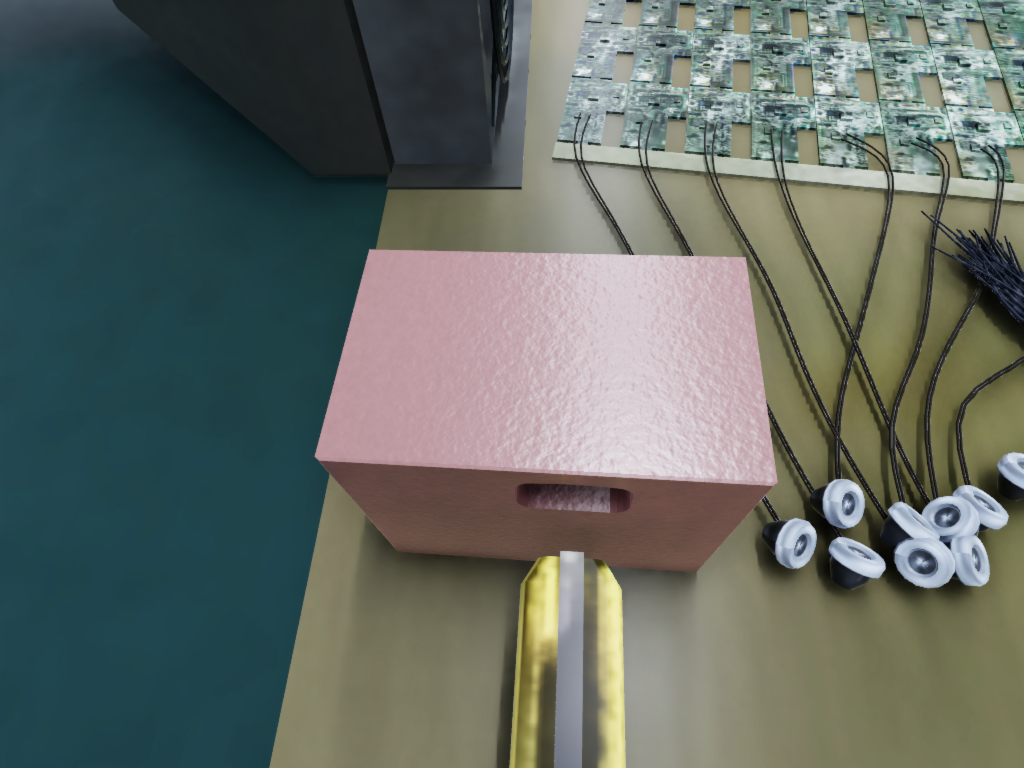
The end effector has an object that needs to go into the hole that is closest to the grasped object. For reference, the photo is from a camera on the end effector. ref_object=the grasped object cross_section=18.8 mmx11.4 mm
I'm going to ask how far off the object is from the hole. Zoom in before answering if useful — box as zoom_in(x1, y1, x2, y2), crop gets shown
zoom_in(330, 288, 810, 768)
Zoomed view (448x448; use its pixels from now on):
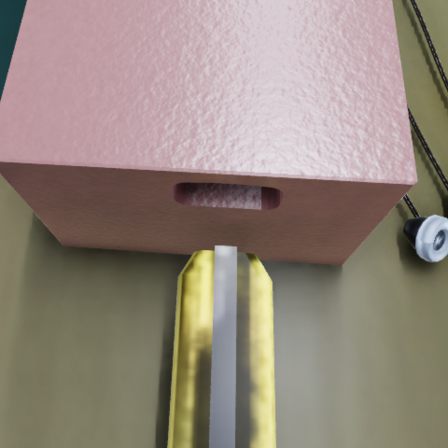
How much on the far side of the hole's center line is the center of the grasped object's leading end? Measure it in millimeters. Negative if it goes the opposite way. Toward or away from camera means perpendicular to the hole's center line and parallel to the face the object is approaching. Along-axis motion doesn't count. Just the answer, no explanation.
10.2
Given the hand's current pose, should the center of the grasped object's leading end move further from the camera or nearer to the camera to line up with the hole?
nearer
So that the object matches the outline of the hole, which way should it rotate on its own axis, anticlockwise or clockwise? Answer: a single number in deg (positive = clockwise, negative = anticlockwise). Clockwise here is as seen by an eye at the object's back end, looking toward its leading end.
0
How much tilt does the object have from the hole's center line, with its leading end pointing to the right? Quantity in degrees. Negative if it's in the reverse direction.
-1
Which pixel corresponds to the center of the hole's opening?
(226, 196)
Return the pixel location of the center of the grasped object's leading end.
(225, 253)
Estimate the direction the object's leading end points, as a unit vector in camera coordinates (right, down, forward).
[0.07, -0.86, 0.51]
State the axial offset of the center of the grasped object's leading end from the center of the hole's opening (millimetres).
9.0 mm
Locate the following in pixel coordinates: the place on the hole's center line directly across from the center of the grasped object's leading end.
(225, 240)
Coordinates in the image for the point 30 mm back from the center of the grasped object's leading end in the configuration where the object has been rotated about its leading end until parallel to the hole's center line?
(219, 419)
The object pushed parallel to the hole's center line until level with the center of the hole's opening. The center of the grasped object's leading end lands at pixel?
(226, 212)
